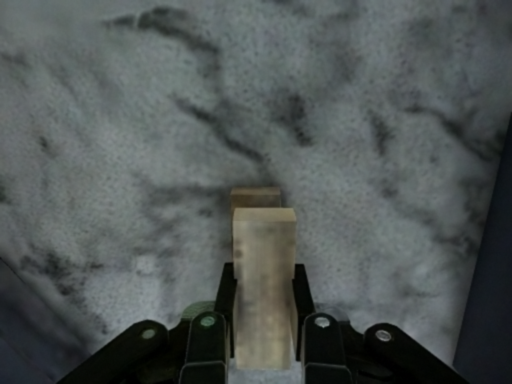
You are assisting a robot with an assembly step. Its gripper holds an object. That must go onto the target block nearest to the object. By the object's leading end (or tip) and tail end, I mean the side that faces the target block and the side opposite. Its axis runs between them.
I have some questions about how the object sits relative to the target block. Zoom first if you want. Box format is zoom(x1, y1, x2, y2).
zoom(150, 140, 380, 370)
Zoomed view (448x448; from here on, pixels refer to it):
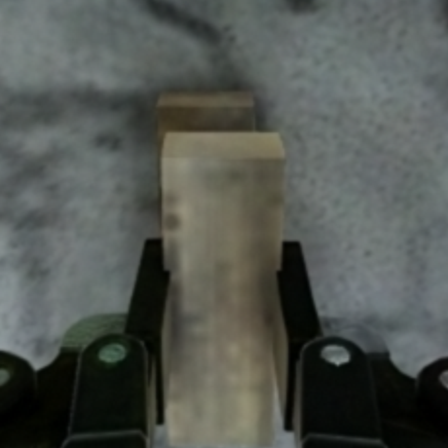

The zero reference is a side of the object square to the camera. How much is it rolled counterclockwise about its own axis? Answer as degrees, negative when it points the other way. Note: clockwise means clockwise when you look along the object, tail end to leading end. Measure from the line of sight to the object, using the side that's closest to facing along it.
-1

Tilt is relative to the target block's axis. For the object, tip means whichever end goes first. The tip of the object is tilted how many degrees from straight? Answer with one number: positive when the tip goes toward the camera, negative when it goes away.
+3°

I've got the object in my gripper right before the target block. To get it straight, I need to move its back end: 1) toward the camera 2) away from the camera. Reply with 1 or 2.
1

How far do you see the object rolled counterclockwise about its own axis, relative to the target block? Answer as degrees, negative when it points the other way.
-1

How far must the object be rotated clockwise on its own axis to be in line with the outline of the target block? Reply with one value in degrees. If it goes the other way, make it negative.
-1

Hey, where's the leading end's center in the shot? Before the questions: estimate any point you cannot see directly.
[221, 276]

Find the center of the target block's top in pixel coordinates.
[207, 240]

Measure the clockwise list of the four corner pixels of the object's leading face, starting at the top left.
[165, 130], [279, 131], [268, 401], [171, 400]

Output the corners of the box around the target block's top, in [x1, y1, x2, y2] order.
[154, 104, 256, 360]

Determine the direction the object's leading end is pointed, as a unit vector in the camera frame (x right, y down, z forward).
[0.01, -0.32, 0.95]

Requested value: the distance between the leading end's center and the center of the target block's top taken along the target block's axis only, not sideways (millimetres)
19.6 mm

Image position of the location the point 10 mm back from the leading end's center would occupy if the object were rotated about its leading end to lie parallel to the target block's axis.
[221, 300]

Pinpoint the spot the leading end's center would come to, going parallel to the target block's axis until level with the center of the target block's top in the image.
[220, 238]
